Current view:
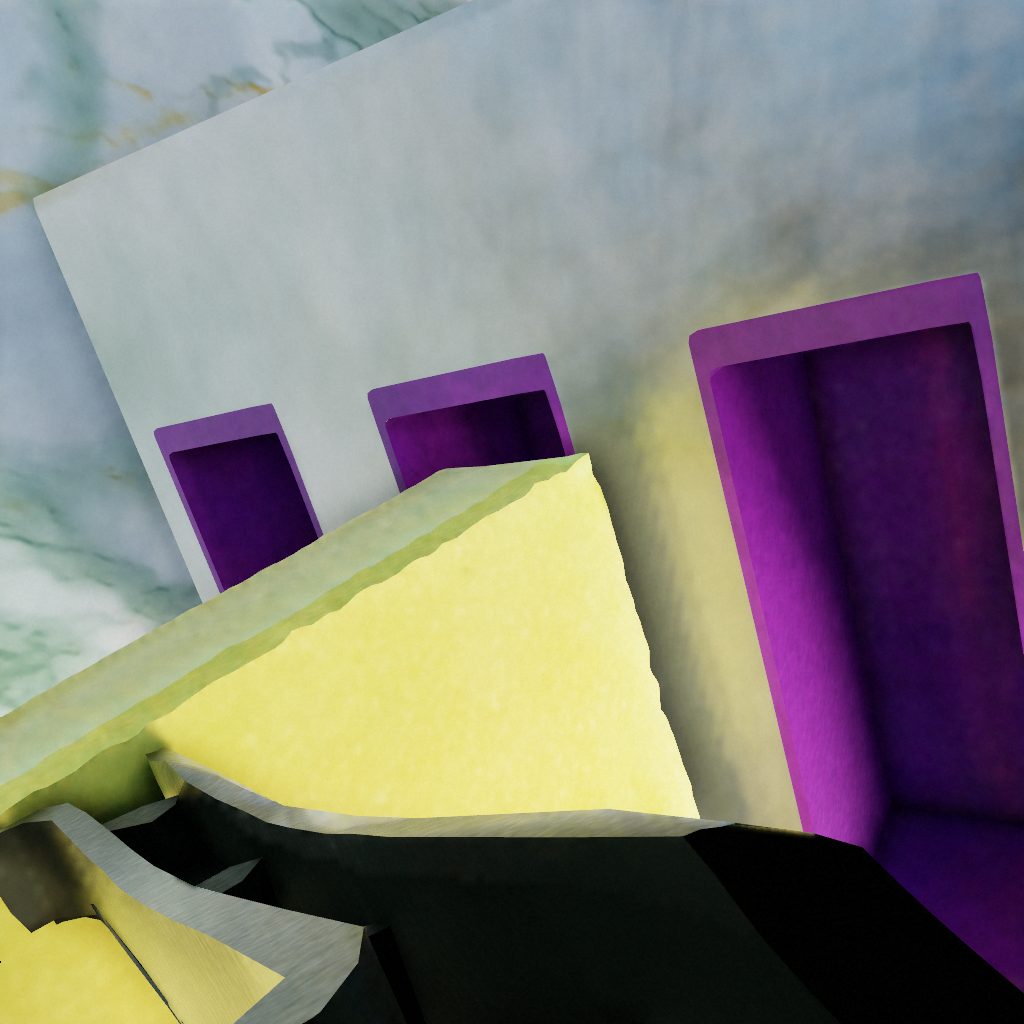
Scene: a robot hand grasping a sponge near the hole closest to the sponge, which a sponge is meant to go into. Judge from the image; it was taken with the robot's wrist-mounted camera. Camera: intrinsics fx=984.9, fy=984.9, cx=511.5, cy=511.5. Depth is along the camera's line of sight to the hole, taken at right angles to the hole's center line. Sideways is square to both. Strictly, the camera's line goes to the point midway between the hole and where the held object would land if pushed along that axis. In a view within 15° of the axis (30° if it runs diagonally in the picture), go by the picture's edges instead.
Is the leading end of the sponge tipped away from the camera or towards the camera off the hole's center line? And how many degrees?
Towards, 8.7°

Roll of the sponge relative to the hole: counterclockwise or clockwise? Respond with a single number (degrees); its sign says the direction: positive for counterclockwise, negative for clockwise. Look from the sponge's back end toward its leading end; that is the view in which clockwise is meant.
1.3

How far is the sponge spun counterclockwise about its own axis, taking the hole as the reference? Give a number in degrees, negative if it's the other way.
1.3

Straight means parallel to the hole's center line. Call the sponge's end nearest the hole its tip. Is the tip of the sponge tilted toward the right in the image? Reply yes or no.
yes

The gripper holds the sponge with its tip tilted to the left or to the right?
The tip is tilted to the right.
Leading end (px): [609, 738]
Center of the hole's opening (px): [549, 685]
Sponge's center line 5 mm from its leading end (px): [582, 764]
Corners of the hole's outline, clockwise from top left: [381, 416], [550, 389], [704, 935], [548, 904]
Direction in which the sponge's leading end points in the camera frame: [0.65, -0.42, 0.63]
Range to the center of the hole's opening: 11.9 cm
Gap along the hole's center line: 4.0 mm
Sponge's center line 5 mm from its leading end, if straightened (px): [590, 765]
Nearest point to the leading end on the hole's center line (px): [533, 703]
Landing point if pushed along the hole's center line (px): [624, 718]
